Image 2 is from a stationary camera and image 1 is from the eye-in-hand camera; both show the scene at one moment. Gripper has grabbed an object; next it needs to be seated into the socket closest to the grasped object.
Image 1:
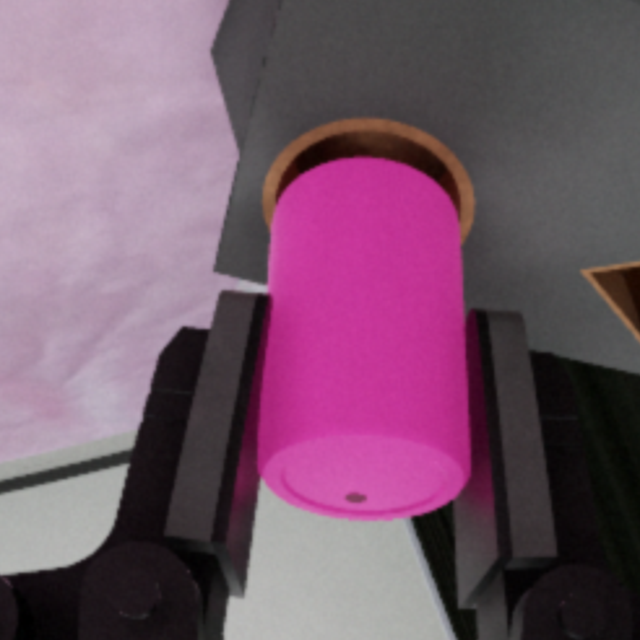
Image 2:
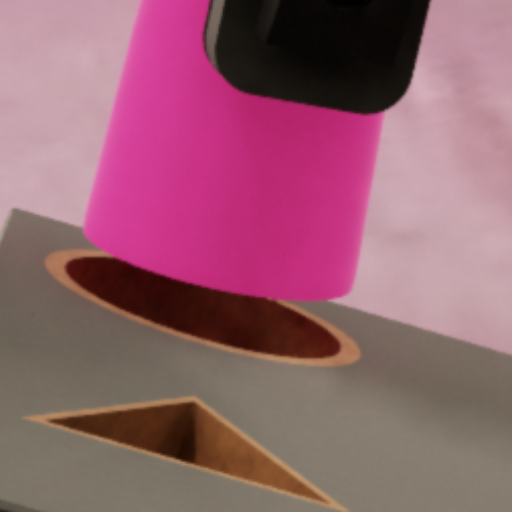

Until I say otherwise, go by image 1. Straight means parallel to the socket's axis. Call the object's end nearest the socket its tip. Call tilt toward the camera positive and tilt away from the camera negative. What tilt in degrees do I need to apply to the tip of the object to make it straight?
-5°
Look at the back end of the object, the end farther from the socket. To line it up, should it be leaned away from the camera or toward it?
Toward it
